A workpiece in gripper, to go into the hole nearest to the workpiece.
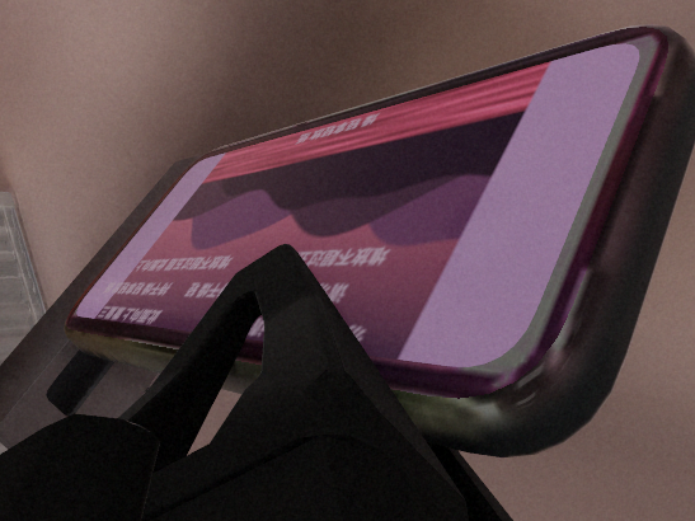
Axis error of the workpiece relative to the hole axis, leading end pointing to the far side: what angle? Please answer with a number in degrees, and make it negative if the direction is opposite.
-1
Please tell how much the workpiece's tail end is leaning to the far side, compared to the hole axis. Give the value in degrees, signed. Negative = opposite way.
1
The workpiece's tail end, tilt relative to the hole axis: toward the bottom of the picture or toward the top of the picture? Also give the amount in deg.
Up, 1°
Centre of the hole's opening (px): (140, 301)
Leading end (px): (139, 244)
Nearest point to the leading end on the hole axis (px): (141, 301)
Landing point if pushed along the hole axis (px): (139, 244)
